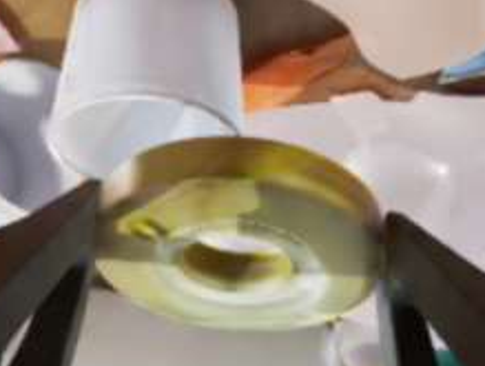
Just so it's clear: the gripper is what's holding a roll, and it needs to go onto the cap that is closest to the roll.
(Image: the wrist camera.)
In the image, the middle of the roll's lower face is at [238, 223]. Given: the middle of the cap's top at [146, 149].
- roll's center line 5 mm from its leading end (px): [236, 244]
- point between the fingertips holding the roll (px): [239, 223]
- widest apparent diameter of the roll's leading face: 286 px
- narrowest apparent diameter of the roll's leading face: 155 px
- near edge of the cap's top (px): [143, 95]
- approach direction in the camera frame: [0.04, -0.82, 0.57]
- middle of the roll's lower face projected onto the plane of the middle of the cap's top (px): [238, 146]
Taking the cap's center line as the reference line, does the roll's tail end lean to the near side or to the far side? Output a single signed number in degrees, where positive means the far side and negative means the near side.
-8
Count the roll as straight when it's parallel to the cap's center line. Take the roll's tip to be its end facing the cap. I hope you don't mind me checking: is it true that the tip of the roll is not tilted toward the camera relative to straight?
Yes
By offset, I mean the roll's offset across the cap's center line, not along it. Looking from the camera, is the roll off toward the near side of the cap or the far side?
Near side
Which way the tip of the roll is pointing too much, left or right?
It points too much to the right.
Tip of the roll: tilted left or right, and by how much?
Right by 4°
